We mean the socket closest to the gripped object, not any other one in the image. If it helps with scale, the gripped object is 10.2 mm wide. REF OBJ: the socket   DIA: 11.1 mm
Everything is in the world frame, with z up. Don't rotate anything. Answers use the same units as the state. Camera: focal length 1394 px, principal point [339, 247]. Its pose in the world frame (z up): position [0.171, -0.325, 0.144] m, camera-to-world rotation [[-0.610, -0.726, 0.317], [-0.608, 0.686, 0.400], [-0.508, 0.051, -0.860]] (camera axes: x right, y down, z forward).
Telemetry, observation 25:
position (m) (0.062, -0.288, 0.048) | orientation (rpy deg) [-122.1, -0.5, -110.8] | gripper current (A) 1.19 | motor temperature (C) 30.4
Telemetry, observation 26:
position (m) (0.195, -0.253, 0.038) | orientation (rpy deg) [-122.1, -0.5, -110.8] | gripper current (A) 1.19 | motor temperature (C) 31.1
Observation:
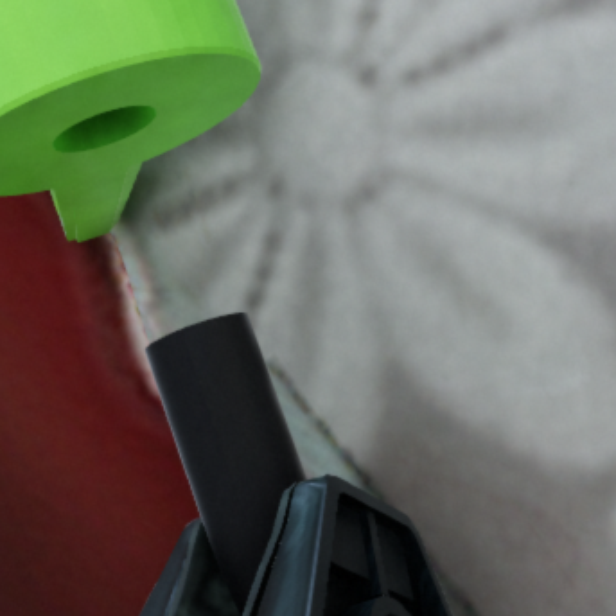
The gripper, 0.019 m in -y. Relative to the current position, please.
(0.000, -0.019, 0.000)
